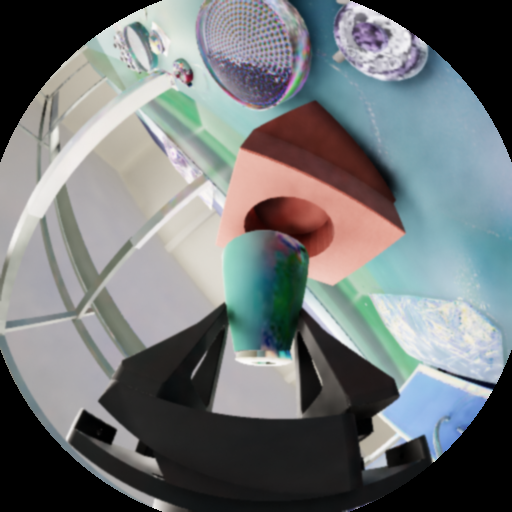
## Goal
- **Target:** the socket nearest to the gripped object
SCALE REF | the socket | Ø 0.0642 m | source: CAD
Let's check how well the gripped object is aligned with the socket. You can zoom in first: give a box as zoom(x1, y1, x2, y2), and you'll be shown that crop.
zoom(90, 150, 400, 460)
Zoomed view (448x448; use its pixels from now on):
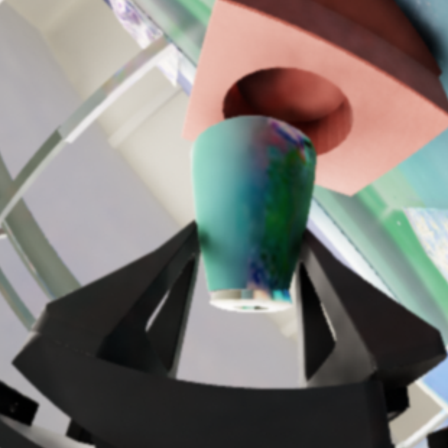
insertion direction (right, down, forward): [0.20, -0.81, 0.56]
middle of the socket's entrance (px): (287,120)
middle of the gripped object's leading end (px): (253,157)
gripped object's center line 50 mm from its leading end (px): (249,252)
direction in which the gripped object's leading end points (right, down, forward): [0.06, -0.77, 0.64]
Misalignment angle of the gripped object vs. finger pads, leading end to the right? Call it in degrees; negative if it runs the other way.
-1.0
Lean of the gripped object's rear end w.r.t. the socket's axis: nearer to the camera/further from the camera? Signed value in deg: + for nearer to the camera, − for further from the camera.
5.3
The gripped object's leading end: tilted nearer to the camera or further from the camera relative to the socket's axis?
further
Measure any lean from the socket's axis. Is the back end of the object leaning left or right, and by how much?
Right, 8.0°
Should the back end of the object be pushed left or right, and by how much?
Left, 8.0°
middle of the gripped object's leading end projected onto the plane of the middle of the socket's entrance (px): (258,135)
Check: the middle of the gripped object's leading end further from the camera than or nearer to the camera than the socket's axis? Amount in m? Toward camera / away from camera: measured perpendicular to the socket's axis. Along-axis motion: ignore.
further, 0.0159 m
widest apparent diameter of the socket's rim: 131 px
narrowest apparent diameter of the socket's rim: 90 px
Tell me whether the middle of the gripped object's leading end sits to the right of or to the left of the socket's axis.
left
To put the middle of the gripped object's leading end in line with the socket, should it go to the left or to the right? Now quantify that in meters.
right, 0.0133 m
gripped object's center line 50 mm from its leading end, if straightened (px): (232,253)
